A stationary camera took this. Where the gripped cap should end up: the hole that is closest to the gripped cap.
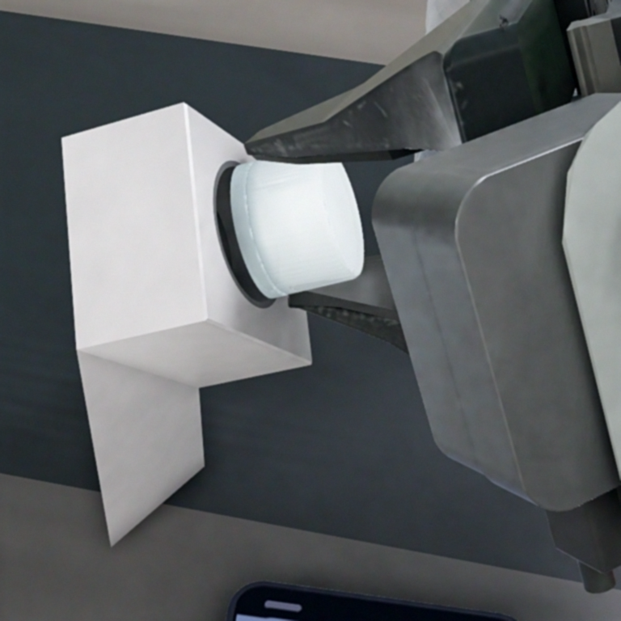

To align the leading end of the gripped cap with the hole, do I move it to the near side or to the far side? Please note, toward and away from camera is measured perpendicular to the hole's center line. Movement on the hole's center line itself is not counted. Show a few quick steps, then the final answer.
Leading end at (257, 231), hole at (248, 234)
Gap along the axis ≈ 3.1 mm
Pushed straight in, it lands at (245, 234)
Its miss has a component of 3.2 px to the near side
Scale that way ≈ 1.65 px/mm
Offset = 3.2 / 1.65 = 1.9 mm
=> far side
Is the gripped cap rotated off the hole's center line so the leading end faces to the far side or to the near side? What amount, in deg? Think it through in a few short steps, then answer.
Leading end at (257, 231)
20 mm back along its center line: (340, 211)
If it were straight, that would be at (337, 211)
The difference has a component of 2.4 px to the far side
At about 1.41 px/mm, that's 2.4 / 1.41 = 1.7 mm
Its tail end leans asin(1.7 / 20) = 5° that way, so its leading end points to the near side
=> near side, 5°
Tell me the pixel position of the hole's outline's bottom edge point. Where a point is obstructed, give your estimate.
(266, 303)
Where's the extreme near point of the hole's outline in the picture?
(221, 241)
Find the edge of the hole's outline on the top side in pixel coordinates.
(231, 164)
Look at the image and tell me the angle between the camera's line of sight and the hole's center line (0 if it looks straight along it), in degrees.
68°
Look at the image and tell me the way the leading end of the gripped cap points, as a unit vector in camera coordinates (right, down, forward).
[-0.94, 0.21, 0.27]
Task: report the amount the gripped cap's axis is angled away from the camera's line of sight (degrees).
73°
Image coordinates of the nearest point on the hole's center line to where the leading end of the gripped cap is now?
(260, 231)
